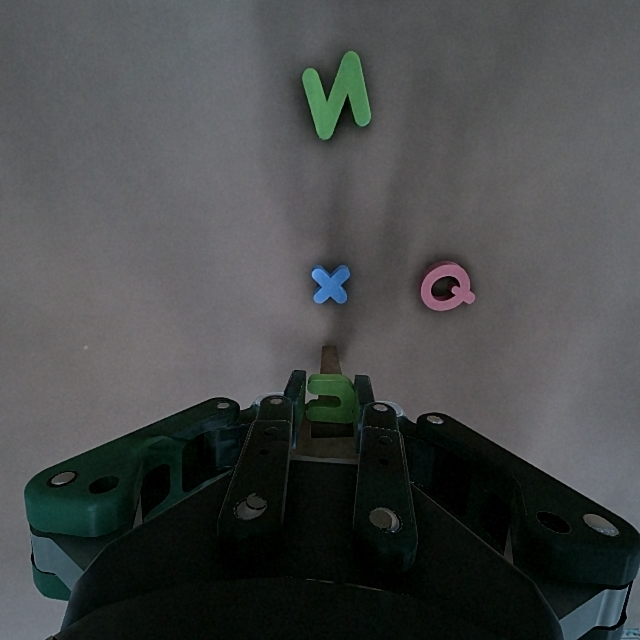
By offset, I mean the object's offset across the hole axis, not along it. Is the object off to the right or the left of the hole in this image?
The left

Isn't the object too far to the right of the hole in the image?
No

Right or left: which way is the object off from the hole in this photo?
It's off to the left.

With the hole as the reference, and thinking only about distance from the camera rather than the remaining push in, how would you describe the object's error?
Further from the camera than the target

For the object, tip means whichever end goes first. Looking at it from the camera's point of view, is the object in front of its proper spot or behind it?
behind

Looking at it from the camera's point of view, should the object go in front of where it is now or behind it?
front

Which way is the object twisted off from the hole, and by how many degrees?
Clockwise, 2.6°

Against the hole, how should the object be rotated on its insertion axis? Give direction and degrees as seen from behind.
Anticlockwise 2.6°

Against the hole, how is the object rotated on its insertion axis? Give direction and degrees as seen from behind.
Clockwise 2.6°

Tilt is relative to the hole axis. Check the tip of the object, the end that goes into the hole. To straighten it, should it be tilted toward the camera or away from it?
Away from it
